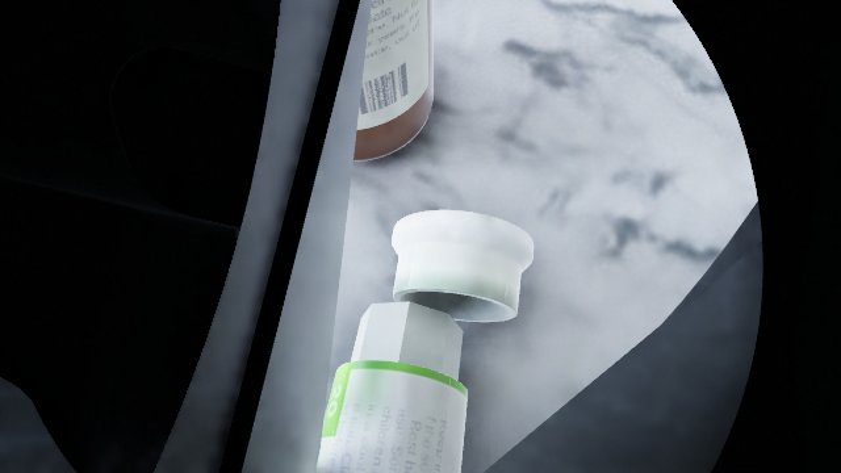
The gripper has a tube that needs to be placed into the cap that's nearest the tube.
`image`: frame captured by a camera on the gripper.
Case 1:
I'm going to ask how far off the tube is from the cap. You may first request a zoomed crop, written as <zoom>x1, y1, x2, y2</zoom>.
<zoom>310, 123, 660, 473</zoom>
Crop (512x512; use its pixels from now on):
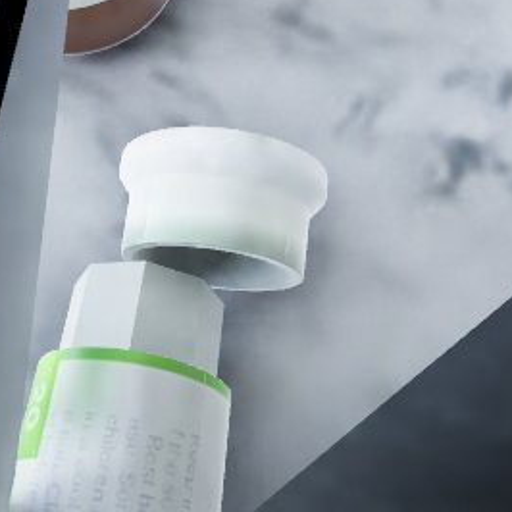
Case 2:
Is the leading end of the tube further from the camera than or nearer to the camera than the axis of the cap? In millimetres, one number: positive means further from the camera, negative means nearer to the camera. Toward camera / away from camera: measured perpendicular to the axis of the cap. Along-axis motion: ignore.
2.2
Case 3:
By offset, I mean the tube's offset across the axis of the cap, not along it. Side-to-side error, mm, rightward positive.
-9.1 mm
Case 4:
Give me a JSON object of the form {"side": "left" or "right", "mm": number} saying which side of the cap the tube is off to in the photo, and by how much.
{"side": "left", "mm": 9.1}
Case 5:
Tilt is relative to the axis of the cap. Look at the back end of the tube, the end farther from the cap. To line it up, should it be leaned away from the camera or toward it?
Away
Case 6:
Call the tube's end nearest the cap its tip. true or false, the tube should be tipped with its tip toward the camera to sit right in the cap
true
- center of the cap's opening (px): [210, 269]
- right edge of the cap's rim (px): [291, 281]
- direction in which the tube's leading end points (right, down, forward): [0.15, -0.82, 0.55]
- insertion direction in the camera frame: [0.15, -0.92, 0.36]
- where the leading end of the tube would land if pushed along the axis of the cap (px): [153, 263]
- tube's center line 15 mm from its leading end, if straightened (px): [133, 392]
